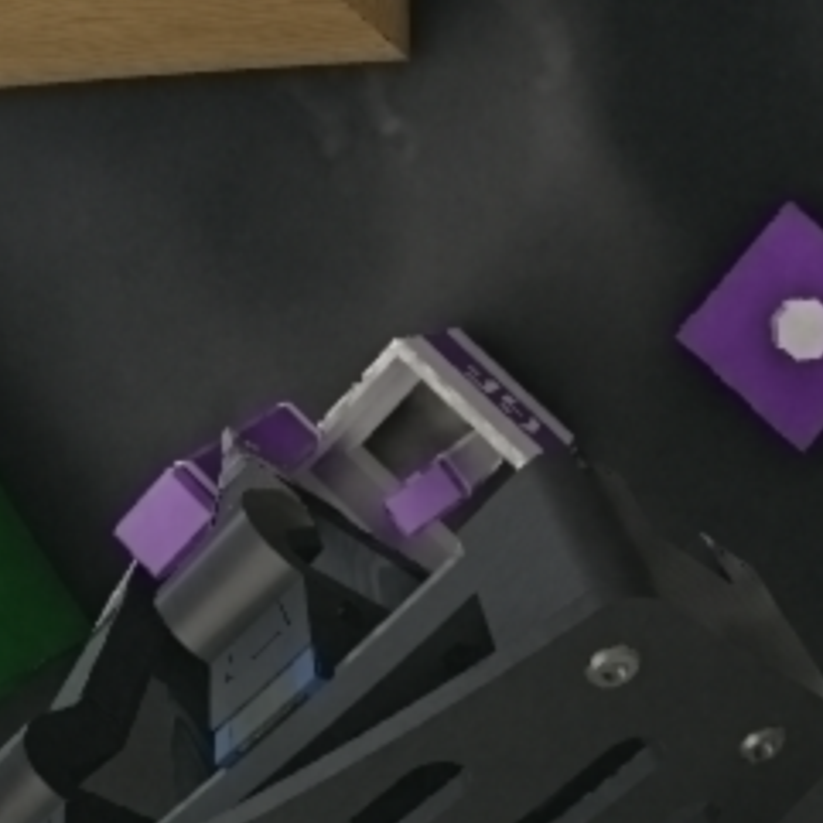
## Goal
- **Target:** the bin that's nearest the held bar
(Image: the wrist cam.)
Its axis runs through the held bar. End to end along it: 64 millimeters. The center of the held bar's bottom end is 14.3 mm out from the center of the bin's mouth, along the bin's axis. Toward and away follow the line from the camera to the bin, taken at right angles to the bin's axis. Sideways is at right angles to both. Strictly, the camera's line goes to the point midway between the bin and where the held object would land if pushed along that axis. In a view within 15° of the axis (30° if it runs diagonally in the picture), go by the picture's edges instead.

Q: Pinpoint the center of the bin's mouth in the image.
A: [402, 484]

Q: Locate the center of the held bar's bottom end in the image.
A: [283, 445]

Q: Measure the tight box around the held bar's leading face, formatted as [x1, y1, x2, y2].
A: [236, 395, 330, 493]

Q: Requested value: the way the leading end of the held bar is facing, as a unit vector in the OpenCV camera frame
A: [0.31, -0.03, 0.95]

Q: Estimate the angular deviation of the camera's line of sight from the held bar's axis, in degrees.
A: 23.7

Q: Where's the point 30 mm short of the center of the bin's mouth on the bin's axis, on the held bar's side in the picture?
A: [369, 508]

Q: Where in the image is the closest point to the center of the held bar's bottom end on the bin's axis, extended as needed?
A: [387, 495]

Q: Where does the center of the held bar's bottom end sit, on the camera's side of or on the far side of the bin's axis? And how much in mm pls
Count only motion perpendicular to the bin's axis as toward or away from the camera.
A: 16 mm to the far side

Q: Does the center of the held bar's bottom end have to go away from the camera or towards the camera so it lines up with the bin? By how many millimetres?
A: 16 mm towards

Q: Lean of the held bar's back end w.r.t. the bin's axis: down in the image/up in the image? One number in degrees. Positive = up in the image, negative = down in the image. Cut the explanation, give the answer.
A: -5.0

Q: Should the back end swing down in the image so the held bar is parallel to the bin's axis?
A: no
